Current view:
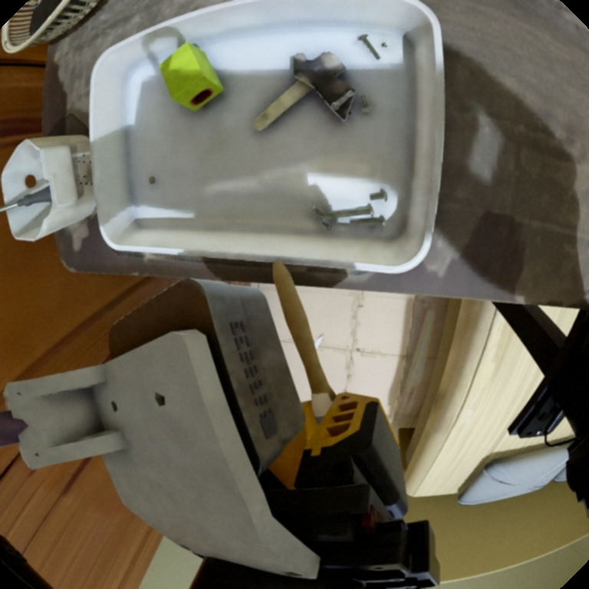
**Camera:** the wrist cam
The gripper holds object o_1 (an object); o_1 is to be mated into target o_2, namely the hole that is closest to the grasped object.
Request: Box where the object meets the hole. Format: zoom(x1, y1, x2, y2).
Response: zoom(80, 30, 370, 320)
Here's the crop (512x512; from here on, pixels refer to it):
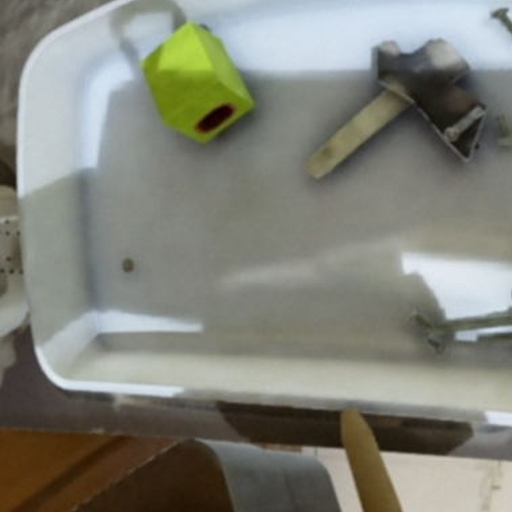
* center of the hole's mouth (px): [215, 118]
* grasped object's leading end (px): [348, 411]
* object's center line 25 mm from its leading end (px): [372, 482]
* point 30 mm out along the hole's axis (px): [240, 174]
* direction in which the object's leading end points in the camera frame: [-0.32, -0.93, 0.15]
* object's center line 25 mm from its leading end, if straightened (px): [380, 479]
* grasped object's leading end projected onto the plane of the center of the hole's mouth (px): [215, 124]
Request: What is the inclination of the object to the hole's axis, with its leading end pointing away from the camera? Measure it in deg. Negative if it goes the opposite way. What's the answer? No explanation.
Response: 15
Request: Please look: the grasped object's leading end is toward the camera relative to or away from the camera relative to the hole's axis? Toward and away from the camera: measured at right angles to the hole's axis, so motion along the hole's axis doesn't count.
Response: away
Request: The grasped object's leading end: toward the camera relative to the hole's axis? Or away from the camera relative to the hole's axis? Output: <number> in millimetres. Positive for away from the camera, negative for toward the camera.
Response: 3.6
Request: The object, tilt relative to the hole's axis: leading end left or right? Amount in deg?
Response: right, 6°
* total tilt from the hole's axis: 16°
